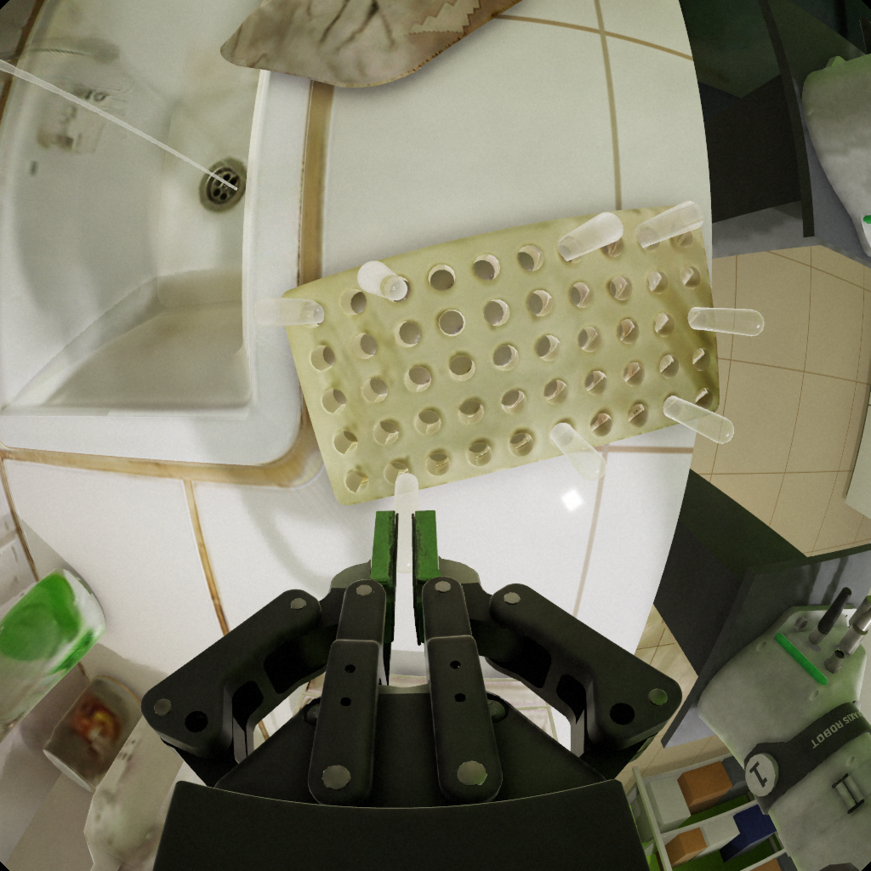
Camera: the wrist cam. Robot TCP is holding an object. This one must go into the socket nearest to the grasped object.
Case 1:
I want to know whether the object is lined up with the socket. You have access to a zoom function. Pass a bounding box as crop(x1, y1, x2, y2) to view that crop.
crop(360, 450, 460, 550)
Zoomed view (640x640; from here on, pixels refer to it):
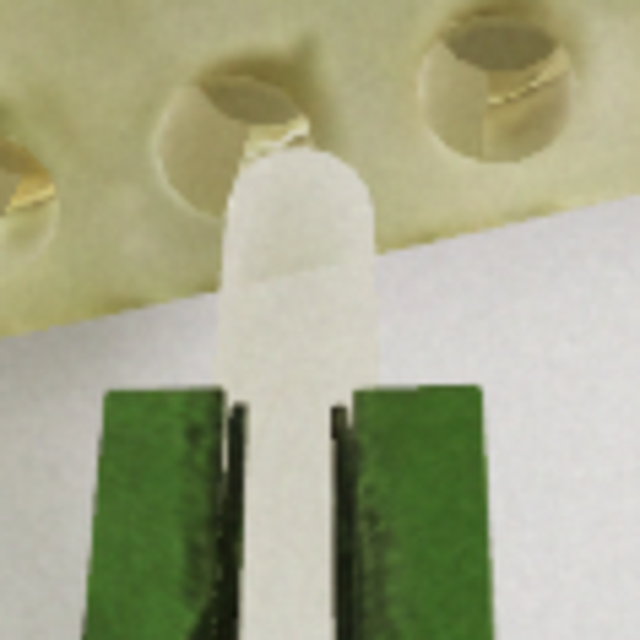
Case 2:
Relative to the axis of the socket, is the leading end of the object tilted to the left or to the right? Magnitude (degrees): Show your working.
Leading end at (299, 213)
50 mm back along its center line: (292, 539)
If it were straight, that would be at (229, 532)
The difference has a component of 62.9 px to the right
At about 16.62 px/mm, that's 62.9 / 16.62 = 3.8 mm
Its rear end leans asin(3.8 / 50) = 4° that way, so its leading end points to the left
Answer: 4° left
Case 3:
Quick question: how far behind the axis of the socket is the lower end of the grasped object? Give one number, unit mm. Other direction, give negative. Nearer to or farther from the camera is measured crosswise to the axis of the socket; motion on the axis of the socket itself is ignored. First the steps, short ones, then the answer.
Leading end at (299, 213), socket at (235, 148)
Gap along the axis ≈ 3.4 mm
Pushed straight in, it lands at (303, 197)
Its miss has a component of 29.1 px away from the viewer
Scale that way ≈ 11.77 px/mm
Offset = 29.1 / 11.77 = 2.5 mm
Answer: +2.5
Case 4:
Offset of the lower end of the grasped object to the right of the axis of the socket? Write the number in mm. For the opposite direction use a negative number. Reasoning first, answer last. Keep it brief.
Leading end at (299, 213), socket at (235, 148)
Gap along the axis ≈ 3.4 mm
Pushed straight in, it lands at (303, 197)
Its miss has a component of 78.3 px to the right
Scale that way ≈ 12.78 px/mm
Offset = 78.3 / 12.78 = 6.1 mm
Answer: +6.1
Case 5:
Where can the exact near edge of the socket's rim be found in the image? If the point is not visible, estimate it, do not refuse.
(253, 77)
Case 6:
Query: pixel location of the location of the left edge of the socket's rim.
(158, 128)
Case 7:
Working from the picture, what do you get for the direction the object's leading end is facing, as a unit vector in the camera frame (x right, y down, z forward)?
[-0.05, -0.29, 0.96]
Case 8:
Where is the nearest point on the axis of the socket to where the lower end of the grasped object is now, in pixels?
(230, 164)
